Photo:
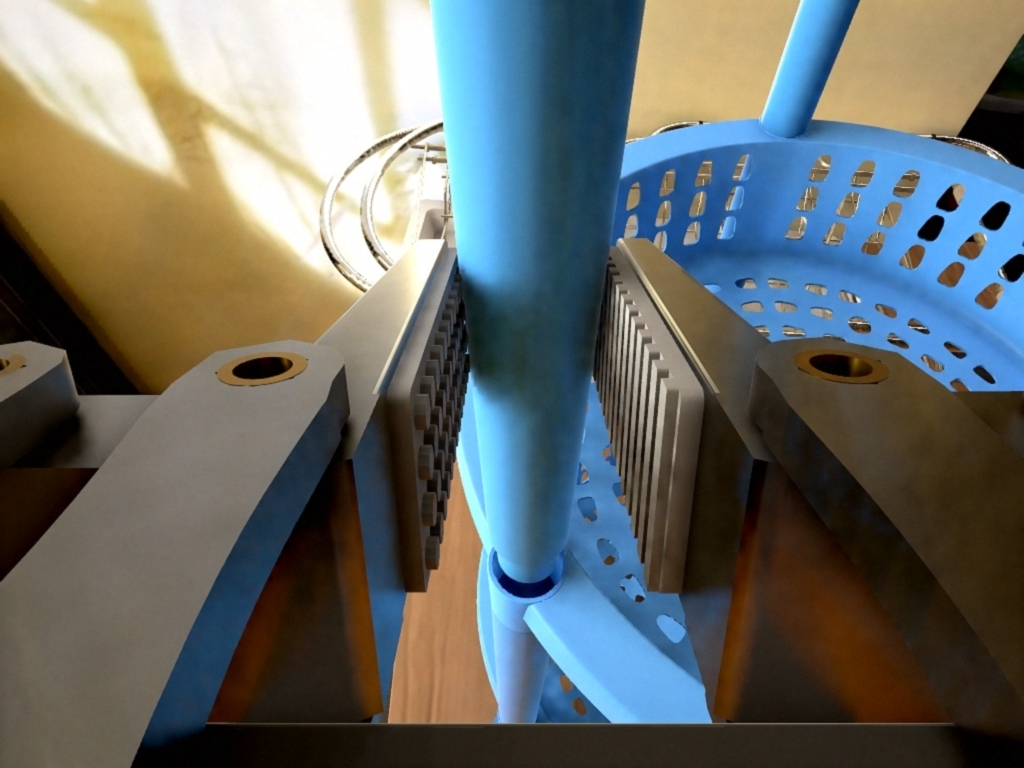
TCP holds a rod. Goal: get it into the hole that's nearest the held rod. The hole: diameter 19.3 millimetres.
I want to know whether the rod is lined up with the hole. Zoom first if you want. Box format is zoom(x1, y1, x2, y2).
zoom(420, 450, 630, 660)
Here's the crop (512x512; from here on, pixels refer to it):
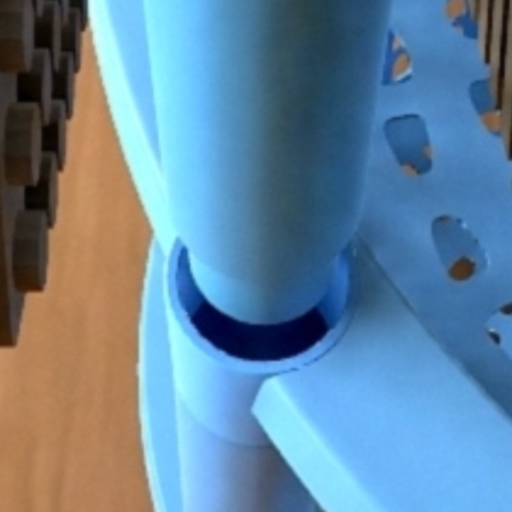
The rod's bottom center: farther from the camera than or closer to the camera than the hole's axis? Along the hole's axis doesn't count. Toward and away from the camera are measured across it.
farther
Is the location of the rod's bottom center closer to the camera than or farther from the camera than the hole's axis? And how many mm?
2.3 mm farther
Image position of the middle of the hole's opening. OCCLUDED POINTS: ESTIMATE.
[263, 276]
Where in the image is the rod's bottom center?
[263, 253]
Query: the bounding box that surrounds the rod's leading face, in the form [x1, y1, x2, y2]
[189, 183, 338, 326]
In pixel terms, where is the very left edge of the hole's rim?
[178, 270]
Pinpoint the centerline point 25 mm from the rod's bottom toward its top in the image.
[265, 161]
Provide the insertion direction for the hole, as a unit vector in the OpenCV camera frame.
[0.00, 0.58, 0.81]
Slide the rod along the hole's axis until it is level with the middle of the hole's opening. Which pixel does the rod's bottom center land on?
[263, 257]
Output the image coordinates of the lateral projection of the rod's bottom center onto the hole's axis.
[263, 272]
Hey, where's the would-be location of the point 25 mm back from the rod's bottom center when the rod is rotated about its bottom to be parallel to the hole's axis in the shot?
[269, 162]
